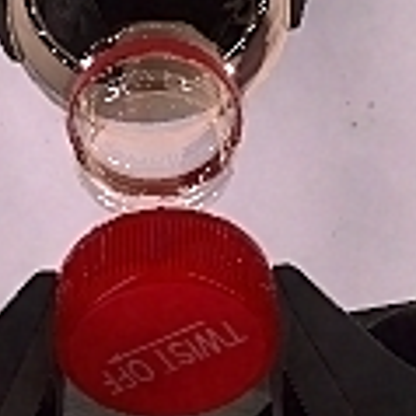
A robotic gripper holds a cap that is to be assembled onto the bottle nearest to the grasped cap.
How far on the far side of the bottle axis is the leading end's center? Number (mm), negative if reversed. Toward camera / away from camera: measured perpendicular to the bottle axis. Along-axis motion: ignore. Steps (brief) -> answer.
Leading end at x=165, y=289, bottle at x=156, y=165
Gap along the axis ≈ 24.7 mm
Pushed straight on, it lands at x=159, y=187
Its miss has a component of 22.4 px away from the camera
Scale that way ≈ 5.09 px/mm
Offset = 22.4 / 5.09 = 4.4 mm
Answer: 4.4
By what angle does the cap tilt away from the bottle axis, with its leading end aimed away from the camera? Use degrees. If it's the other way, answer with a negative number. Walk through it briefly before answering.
If it were straight, the cap would be seen about 42° from end-on
It's seen about 42° from end-on
Its tail end leans 42 - 42 = 0°
Answer: 0
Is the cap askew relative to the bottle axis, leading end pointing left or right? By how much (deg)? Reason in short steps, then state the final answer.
Leading end at x=165, y=289
10 mm back along its center line: x=166, y=340
If it were straight, that would be at x=167, y=340
The difference has a component of 0.7 px left
At about 7.74 px/mm, that's 0.7 / 7.74 = 0.1 mm
Its tail end leans asin(0.1 / 10) = 1° that way, so its leading end points right
Answer: right, 1°
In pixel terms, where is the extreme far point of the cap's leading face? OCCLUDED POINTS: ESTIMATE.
x=168, y=361
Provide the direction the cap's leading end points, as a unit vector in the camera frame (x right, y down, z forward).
[0.02, -0.43, 0.90]
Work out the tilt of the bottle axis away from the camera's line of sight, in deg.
34°
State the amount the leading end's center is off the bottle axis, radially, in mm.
4.4 mm
